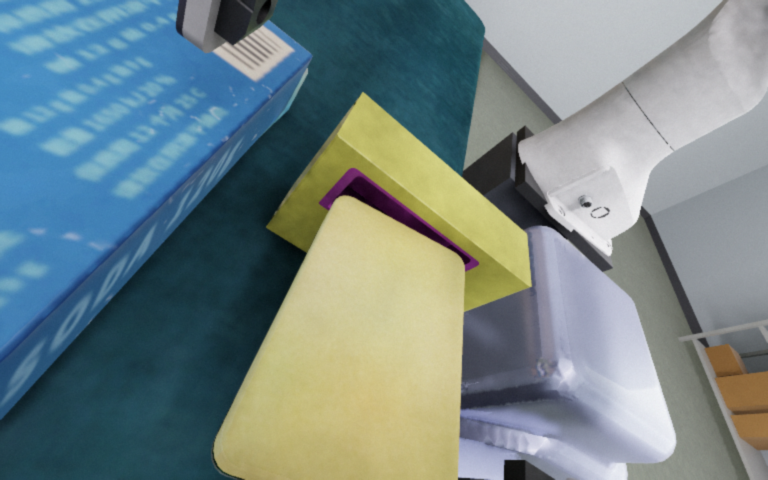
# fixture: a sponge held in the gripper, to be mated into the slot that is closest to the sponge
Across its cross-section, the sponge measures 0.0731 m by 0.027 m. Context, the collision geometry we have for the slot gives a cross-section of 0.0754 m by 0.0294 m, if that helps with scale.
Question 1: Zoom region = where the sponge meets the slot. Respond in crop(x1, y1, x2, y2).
crop(200, 50, 630, 480)
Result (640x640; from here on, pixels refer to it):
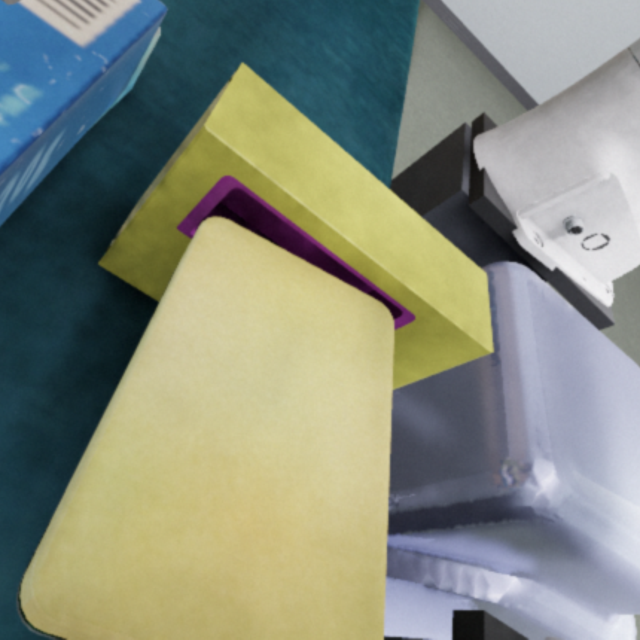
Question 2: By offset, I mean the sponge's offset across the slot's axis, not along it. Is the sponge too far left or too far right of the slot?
left
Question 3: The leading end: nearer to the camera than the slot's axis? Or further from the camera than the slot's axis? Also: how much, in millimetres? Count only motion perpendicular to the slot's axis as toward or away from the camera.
2.9 mm further
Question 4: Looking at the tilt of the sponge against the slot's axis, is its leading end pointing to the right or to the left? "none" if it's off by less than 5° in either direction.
none
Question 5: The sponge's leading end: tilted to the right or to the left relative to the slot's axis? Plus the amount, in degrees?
1° left
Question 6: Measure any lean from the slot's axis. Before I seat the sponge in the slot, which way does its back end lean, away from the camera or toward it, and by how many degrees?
Toward the camera, by 3 degrees.
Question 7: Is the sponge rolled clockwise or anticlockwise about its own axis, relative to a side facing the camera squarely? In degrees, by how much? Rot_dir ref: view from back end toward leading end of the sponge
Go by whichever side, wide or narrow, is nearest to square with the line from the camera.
19° clockwise
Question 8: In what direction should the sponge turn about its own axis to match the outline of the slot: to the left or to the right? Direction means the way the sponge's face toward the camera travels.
Right
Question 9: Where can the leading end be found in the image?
(288, 281)
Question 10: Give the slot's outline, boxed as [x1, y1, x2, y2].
[189, 184, 406, 342]
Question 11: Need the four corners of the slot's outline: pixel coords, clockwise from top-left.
(235, 184), (406, 313), (348, 342), (189, 233)
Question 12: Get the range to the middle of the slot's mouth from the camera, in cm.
17.2 cm
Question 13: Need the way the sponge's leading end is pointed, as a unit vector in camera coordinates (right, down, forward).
[0.20, -0.69, 0.70]
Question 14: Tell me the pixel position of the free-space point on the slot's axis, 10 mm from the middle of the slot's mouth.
(294, 295)
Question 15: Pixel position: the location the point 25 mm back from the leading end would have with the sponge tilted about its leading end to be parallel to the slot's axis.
(272, 338)
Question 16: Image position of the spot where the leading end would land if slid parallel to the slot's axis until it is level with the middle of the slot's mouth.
(289, 277)
